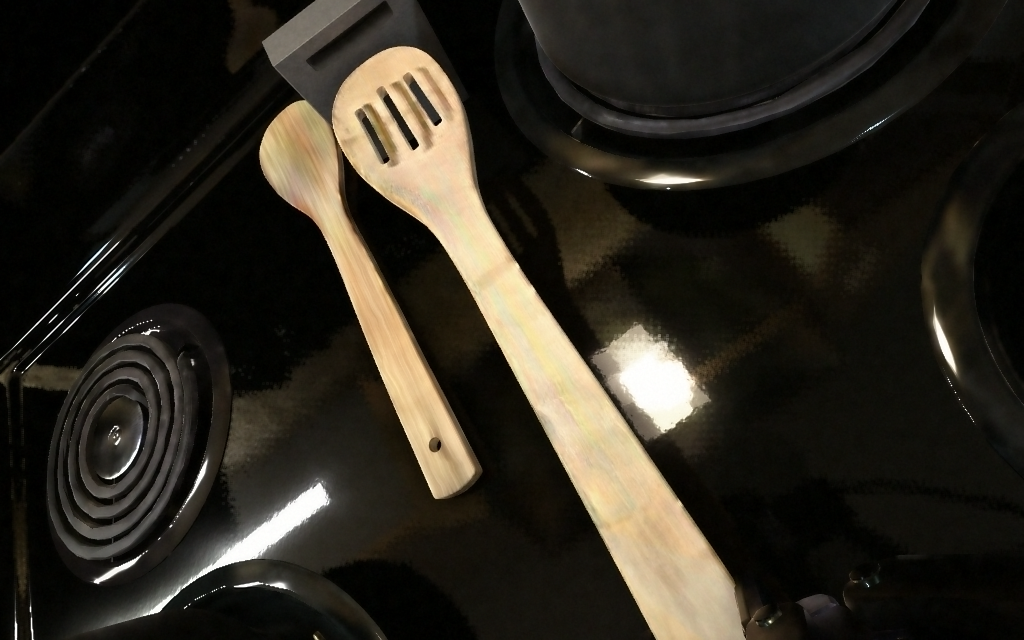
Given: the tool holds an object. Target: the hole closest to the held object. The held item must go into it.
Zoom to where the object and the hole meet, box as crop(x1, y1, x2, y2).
crop(140, 0, 560, 420)
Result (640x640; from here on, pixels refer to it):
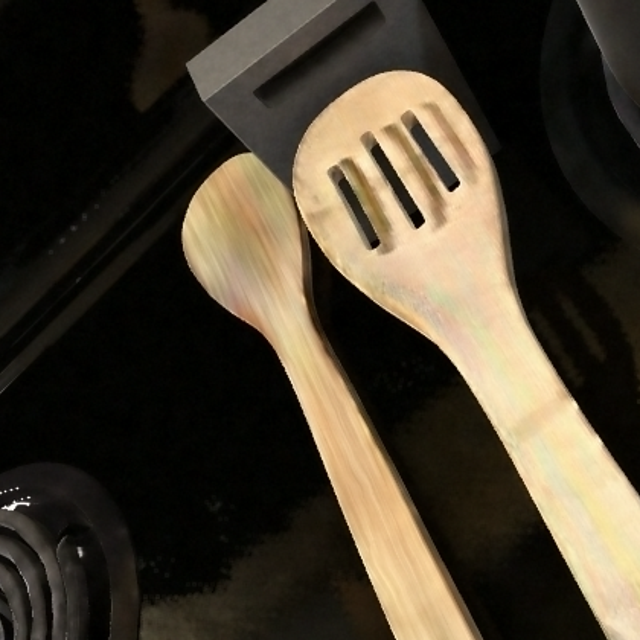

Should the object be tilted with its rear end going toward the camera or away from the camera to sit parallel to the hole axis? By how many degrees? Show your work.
If it were straight, the object would be seen about 33° from end-on
It's seen about 33° from end-on
Its rear end leans 33 - 33 = 0°
So: 0°

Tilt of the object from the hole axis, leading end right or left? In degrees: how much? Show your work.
Leading end at (346, 100)
50 mm back along its center line: (401, 193)
If it were straight, that would be at (403, 194)
The difference has a component of 0.6 px left
At about 3.43 px/mm, that's 0.6 / 3.43 = 0.2 mm
Its rear end leans asin(0.2 / 50) = 0° that way
So: 0°

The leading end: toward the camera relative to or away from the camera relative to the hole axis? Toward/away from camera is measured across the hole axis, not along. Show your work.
Leading end at (346, 100), hole at (322, 59)
Gap along the axis ≈ 6.1 mm
Pushed straight in, it lands at (340, 90)
Its miss has a component of 35.8 px away from the camera
Scale that way ≈ 3.17 px/mm
Offset = 35.8 / 3.17 = 11.3 mm
So: Away

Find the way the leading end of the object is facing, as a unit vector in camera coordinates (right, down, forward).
[-0.45, -0.77, 0.45]
